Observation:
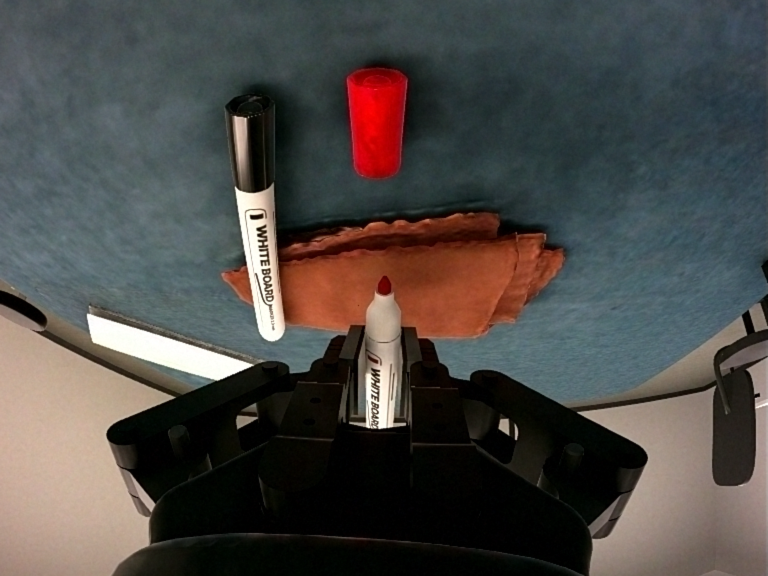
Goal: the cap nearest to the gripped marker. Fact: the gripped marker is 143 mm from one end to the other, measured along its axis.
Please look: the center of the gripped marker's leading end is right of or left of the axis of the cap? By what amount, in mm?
right, 2.8 mm
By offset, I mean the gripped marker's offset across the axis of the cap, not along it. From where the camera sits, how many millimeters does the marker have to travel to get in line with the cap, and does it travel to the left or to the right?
2.8 mm, to the left
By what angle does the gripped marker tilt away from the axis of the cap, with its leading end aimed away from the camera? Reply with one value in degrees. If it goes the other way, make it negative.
11
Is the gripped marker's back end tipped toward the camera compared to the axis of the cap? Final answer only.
yes
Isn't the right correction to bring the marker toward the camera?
No
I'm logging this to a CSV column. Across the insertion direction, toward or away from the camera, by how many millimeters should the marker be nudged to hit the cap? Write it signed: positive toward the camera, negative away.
-22.8
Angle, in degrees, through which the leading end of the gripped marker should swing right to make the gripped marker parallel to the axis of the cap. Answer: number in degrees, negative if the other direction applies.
-1
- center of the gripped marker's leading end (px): (384, 277)
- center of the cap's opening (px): (377, 165)
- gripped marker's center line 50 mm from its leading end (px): (381, 366)
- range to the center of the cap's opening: 12.4 cm
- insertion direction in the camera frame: [0.01, -0.61, -0.79]
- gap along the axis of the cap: 29.3 mm
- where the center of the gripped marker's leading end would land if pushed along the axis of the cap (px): (386, 211)
